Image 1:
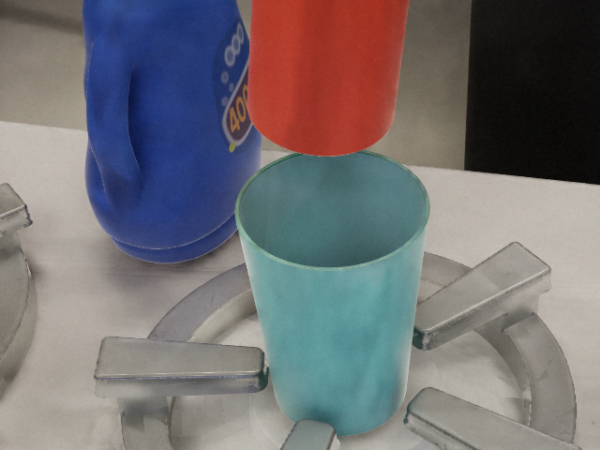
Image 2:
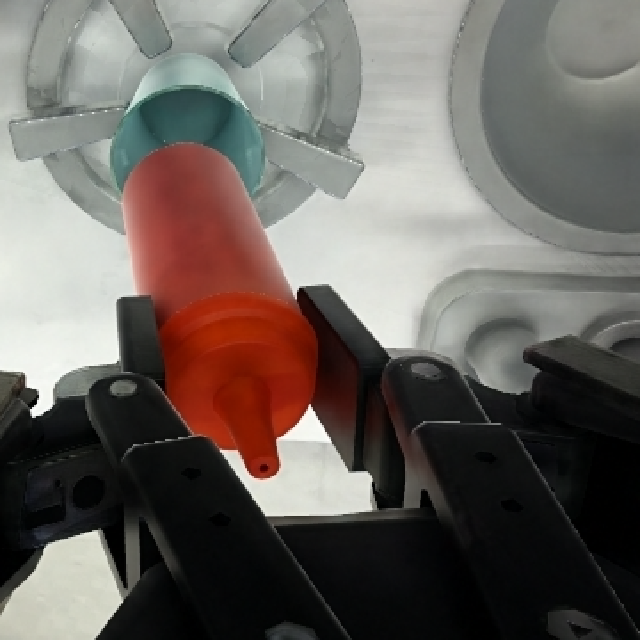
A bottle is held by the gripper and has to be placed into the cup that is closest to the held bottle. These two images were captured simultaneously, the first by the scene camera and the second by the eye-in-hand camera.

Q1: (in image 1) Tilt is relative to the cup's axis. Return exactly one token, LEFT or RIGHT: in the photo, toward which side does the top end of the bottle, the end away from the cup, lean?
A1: RIGHT
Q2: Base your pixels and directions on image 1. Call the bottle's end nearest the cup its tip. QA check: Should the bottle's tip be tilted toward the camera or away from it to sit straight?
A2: The tip should be tilted 3° toward the camera.
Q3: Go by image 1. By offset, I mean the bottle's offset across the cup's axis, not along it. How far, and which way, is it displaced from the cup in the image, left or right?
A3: 1.9 mm left
